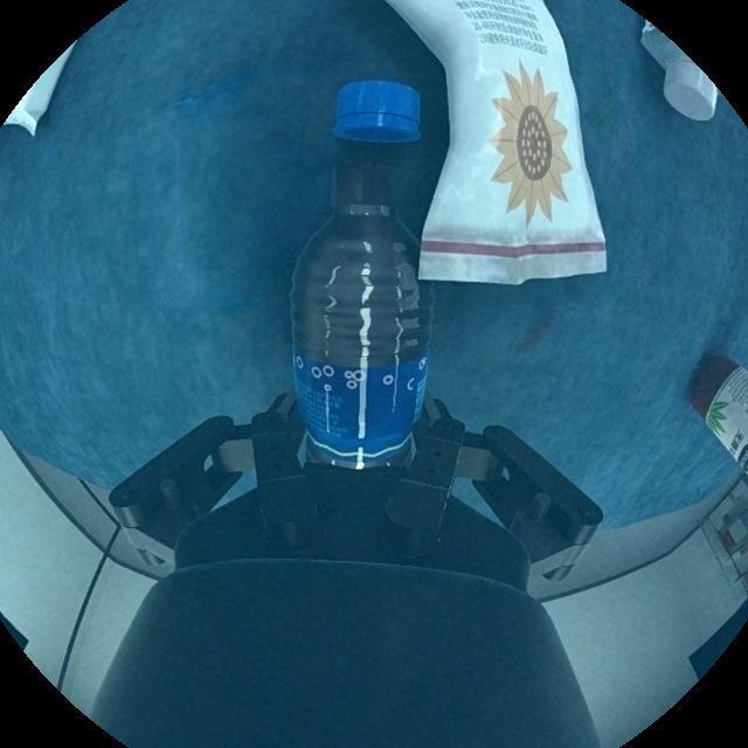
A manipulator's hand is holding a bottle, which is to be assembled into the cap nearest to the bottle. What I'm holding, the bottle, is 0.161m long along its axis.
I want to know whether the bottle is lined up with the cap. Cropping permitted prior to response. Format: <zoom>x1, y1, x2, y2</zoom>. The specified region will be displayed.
<zoom>220, 50, 540, 370</zoom>
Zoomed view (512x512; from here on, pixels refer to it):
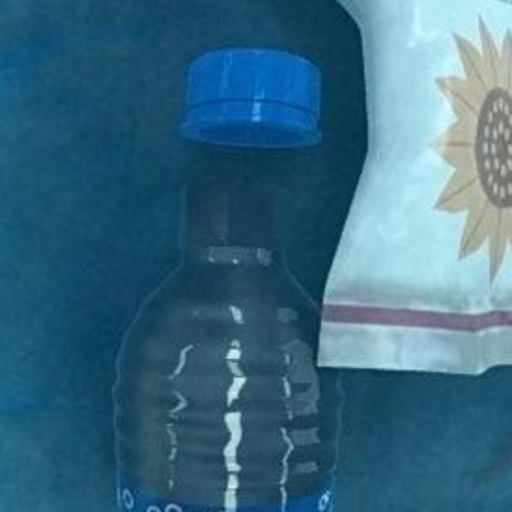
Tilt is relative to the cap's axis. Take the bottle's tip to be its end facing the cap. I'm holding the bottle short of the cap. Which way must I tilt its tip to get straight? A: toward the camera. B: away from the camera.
A
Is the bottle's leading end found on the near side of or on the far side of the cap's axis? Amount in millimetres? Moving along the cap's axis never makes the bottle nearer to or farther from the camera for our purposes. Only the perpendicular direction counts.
Can't tell exactly from this view: probably between 11.0 mm to the near side and 0.0 mm. I'd look again from closer, or from another side.
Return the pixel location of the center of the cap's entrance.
(251, 135)
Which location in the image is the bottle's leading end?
(235, 191)
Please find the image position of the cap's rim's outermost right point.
(304, 139)
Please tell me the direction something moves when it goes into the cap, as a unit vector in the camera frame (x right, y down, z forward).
[0.05, -0.84, -0.54]
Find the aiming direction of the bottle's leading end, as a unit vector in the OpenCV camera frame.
[0.04, -0.90, -0.44]
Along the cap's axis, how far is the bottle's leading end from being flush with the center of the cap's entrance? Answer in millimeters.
15.0 mm
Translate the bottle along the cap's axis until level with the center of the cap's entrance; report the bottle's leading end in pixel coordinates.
(239, 131)
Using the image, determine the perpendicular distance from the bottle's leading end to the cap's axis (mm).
5.2 mm
